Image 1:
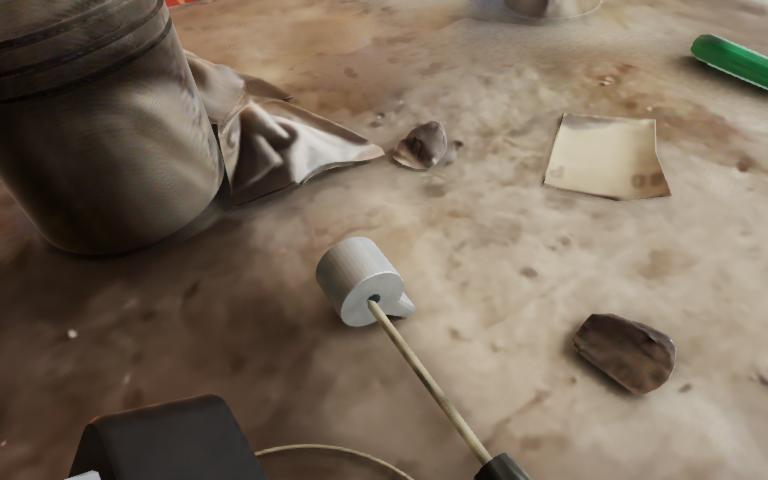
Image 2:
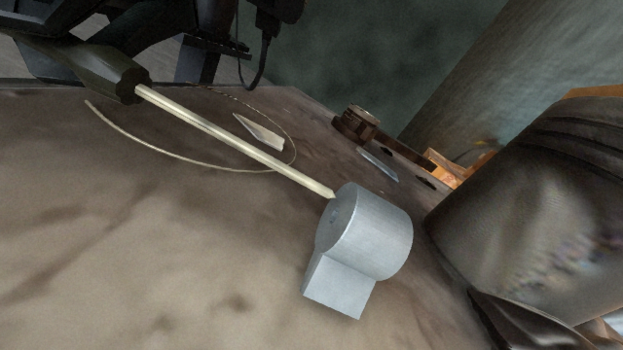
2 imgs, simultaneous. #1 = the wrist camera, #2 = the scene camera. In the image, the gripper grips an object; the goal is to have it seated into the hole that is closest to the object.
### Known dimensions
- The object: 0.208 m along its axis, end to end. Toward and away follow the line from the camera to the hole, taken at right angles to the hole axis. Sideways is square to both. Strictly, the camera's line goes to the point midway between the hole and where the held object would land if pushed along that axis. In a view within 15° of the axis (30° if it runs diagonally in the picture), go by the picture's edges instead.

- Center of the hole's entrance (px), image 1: (373, 300)
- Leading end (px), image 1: (368, 300)
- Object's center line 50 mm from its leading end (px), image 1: (437, 393)
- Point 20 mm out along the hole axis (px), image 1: (397, 333)
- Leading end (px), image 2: (336, 197)
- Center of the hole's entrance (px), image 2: (334, 215)
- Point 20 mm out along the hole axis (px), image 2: (290, 192)
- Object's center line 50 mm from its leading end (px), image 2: (219, 133)
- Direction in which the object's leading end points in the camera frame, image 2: [0.86, 0.48, 0.17]
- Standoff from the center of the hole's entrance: 3 mm
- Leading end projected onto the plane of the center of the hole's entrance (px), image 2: (341, 201)
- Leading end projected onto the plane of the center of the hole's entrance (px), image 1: (364, 295)

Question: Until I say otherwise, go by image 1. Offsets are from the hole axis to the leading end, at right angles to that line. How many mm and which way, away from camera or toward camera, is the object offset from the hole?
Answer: 6 mm toward the camera.

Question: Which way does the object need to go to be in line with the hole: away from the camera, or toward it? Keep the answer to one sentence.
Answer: It needs to go away from the camera.

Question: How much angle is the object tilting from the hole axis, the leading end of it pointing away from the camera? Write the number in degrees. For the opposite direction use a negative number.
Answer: 0

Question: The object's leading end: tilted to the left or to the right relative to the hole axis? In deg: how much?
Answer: Left, 1 degree

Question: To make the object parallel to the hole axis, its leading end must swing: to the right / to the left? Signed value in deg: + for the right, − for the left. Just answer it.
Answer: 1
